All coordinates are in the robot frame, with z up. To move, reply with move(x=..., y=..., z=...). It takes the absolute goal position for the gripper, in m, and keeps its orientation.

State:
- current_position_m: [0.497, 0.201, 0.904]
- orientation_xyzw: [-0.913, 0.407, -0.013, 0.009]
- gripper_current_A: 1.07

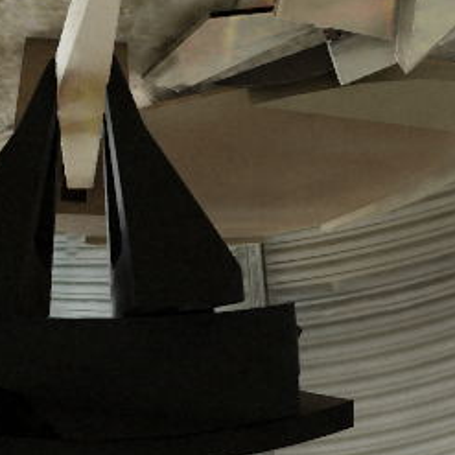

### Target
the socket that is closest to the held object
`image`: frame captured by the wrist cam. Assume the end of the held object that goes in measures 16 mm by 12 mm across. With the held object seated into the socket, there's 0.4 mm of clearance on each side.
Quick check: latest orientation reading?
[-0.913, 0.407, -0.013, 0.009]
